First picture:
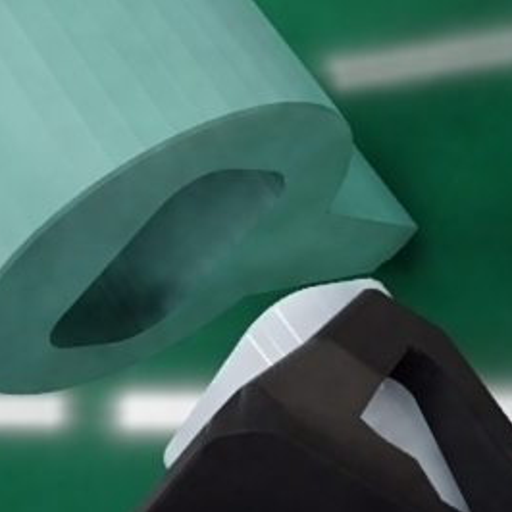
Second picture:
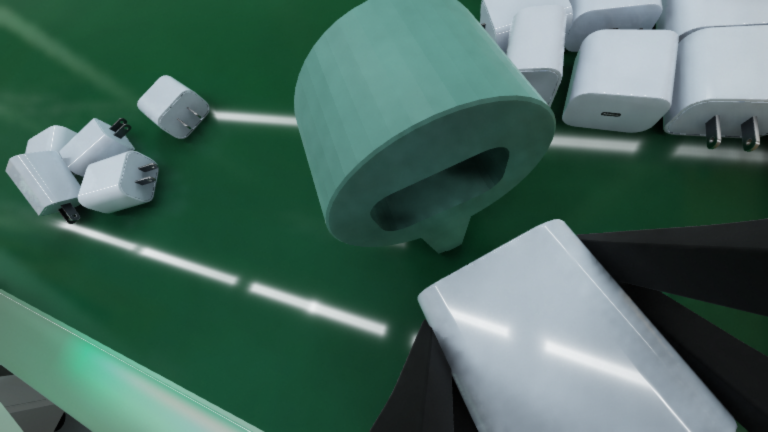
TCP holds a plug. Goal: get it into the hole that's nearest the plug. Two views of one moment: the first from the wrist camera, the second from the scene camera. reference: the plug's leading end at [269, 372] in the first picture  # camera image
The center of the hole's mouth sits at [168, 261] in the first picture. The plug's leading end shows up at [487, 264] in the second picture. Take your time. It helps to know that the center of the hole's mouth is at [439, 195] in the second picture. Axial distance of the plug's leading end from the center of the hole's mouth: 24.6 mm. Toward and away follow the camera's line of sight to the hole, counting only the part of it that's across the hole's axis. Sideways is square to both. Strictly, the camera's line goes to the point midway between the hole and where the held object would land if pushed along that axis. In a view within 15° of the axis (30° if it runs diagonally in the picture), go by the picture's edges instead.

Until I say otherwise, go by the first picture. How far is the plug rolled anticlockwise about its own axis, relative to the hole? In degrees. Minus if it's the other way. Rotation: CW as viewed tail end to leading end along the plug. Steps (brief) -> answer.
Across its leading end, its midline runs from [208, 456] to [337, 278]
Matched to the hole, that would run from [191, 459] to [354, 277]
So it's rolled about 11° anticlockwise
So: +11
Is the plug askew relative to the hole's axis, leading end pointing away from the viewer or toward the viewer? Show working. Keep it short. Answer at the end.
Leading end at [269, 372]
10 mm back along its center line: [305, 424]
If it were straight, that would be at [305, 426]
The difference has a component of 1.7 px toward the viewer
At about 1.54 px/mm, that's 1.7 / 1.54 = 1.1 mm
Its tail end leans asin(1.1 / 10) = 6° that way, so its leading end points away from the viewer
So: away
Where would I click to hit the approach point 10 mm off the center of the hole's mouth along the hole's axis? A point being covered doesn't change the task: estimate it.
[201, 310]
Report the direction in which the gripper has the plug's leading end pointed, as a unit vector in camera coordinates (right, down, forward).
[-0.52, -0.70, 0.48]
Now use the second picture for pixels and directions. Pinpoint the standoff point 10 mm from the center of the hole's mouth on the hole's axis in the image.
[453, 222]
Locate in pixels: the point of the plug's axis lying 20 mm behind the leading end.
[532, 336]
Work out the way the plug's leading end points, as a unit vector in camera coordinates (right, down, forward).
[-0.37, -0.79, 0.49]
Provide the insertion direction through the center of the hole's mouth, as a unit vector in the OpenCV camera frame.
[-0.33, -0.85, 0.41]
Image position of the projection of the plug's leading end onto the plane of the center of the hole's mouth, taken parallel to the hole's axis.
[449, 192]
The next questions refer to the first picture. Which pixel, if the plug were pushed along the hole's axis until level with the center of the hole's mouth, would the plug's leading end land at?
[185, 248]
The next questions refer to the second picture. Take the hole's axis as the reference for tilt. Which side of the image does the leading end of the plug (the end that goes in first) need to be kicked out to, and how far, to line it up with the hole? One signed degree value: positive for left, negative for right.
-5°
